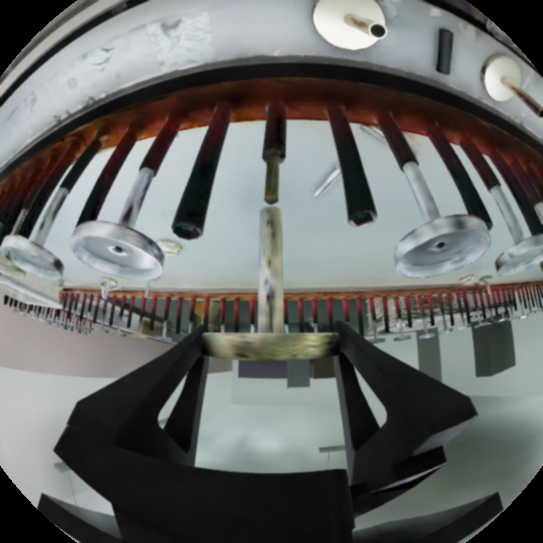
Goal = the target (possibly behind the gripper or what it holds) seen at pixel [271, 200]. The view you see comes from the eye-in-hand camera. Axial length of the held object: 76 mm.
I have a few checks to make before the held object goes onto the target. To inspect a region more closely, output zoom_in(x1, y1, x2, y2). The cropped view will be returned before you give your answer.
zoom_in(230, 180, 330, 280)
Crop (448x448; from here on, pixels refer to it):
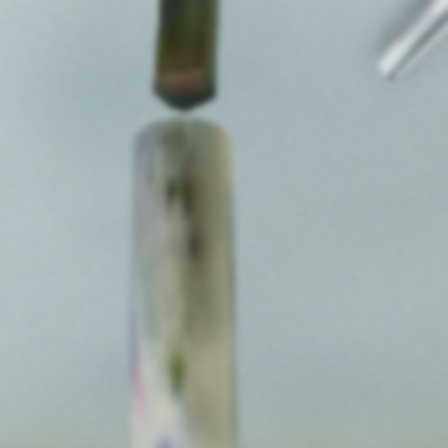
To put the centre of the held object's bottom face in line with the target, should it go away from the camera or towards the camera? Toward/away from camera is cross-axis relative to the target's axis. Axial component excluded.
Towards
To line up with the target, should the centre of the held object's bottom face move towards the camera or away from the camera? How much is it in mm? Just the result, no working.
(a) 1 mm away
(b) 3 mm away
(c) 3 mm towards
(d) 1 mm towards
c
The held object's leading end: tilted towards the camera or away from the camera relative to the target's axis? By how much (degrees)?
Towards, 6 degrees
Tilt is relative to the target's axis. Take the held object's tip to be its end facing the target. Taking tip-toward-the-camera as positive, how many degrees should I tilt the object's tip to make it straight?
-6 degrees
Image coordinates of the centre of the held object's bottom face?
(182, 144)
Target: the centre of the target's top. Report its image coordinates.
(184, 92)
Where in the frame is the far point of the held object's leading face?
(182, 169)
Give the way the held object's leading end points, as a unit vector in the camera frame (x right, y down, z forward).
[0.00, -0.96, 0.29]
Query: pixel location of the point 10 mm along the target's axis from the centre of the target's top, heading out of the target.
(183, 155)
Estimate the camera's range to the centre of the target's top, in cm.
13.2 cm
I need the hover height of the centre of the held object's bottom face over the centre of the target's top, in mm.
6 mm
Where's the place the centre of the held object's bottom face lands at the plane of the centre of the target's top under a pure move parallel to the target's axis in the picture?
(183, 106)
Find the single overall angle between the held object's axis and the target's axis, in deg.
6 degrees
